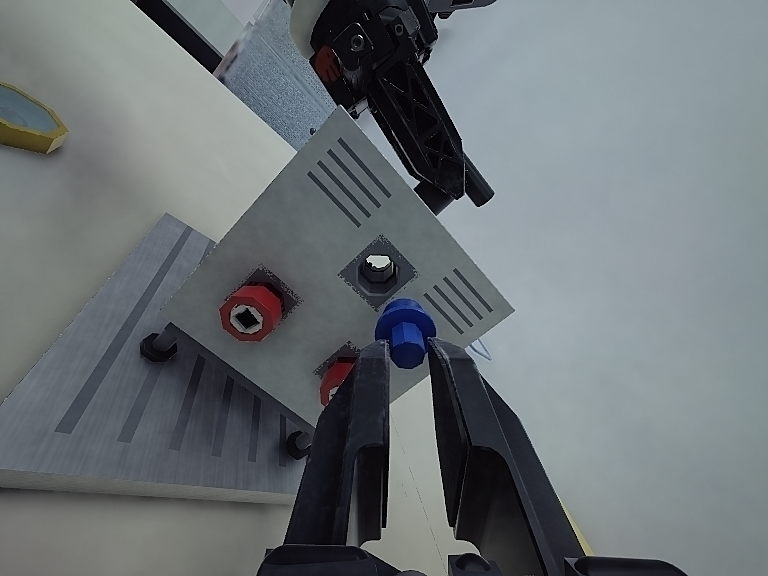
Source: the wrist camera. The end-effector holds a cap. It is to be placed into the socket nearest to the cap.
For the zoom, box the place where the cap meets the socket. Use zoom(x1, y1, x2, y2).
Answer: zoom(330, 230, 480, 380)
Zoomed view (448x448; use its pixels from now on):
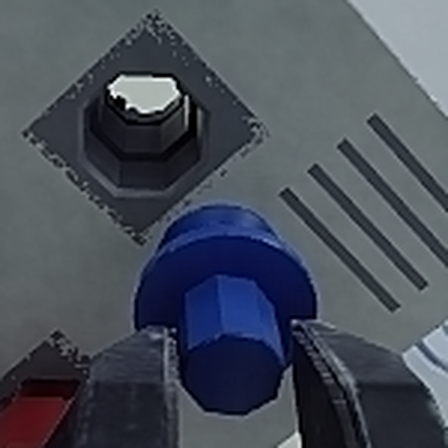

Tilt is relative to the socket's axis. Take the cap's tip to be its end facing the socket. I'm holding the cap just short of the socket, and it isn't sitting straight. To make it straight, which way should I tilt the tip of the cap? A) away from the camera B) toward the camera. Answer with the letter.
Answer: A

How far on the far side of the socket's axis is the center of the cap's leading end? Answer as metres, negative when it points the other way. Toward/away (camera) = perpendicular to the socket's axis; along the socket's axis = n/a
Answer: +0.012

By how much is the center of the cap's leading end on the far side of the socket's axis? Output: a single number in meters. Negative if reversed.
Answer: +0.012

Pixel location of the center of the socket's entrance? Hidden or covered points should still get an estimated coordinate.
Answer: [143, 135]

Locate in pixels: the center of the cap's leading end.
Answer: [218, 256]

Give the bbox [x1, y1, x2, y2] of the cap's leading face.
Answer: [157, 201, 279, 308]

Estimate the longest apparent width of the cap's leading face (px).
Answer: 121 px

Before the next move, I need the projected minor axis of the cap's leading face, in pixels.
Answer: 107 px

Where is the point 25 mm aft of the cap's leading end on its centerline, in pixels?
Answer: [231, 360]

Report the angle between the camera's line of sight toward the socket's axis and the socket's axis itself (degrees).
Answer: 18°

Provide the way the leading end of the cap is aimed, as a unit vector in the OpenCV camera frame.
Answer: [0.00, -0.38, 0.92]

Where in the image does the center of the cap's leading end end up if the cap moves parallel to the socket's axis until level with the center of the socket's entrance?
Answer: [209, 203]

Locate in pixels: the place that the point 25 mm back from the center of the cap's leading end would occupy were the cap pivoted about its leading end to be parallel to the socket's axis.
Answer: [234, 354]
